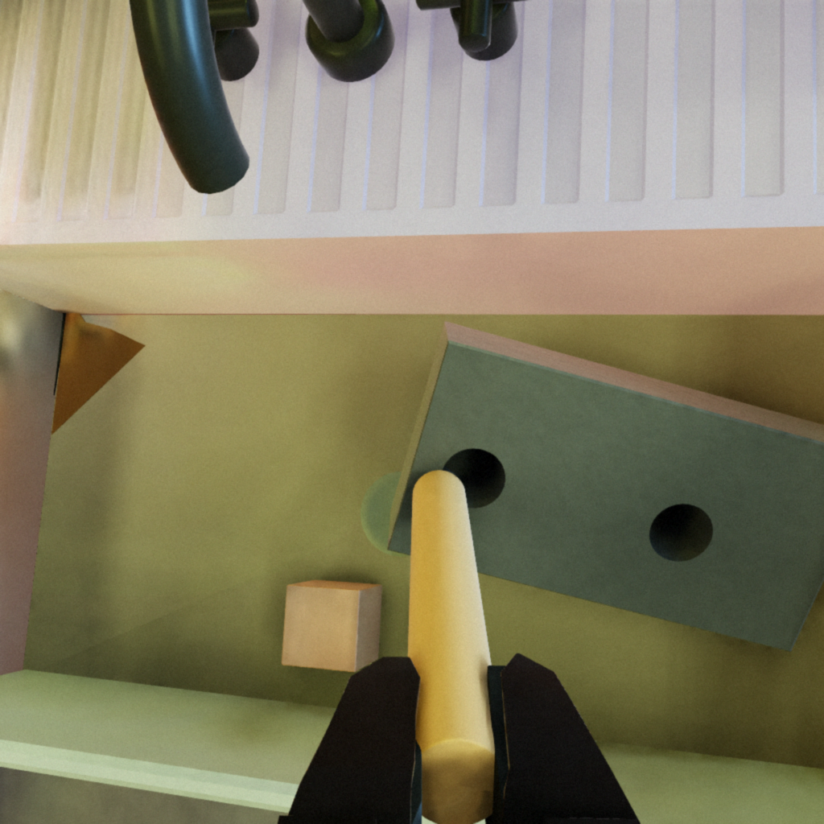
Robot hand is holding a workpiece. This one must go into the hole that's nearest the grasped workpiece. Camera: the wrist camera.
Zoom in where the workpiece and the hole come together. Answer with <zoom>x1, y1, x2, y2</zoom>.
<zoom>310, 360, 570, 620</zoom>
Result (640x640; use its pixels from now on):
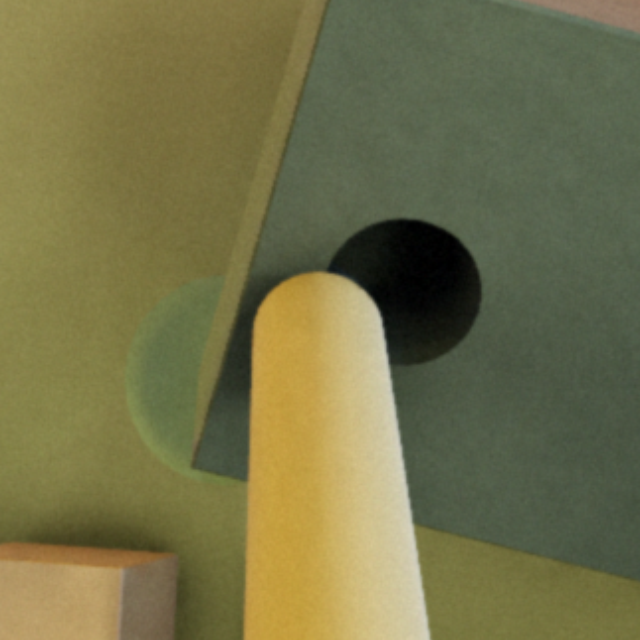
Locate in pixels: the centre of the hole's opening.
(402, 293)
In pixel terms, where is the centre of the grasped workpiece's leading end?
(317, 332)
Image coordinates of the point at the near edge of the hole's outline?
(394, 218)
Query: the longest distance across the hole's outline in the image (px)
158 px
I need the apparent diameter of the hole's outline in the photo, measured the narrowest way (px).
146 px
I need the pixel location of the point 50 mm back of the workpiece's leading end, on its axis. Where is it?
(335, 528)
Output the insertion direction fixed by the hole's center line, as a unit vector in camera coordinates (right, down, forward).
[0.01, -0.28, 0.96]
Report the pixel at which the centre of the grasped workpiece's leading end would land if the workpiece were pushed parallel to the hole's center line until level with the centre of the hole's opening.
(317, 324)
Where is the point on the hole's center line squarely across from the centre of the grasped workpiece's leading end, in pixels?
(403, 300)
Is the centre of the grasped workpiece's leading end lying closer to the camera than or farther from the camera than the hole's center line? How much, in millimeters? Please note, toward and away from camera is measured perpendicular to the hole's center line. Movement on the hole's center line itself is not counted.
farther, 3 mm
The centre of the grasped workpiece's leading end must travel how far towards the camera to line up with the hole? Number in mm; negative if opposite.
+3
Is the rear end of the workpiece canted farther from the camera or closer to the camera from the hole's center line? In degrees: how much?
closer, 1°
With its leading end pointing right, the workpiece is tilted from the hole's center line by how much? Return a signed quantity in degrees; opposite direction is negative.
-1
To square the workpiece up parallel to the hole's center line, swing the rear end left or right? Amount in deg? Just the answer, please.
left, 1°
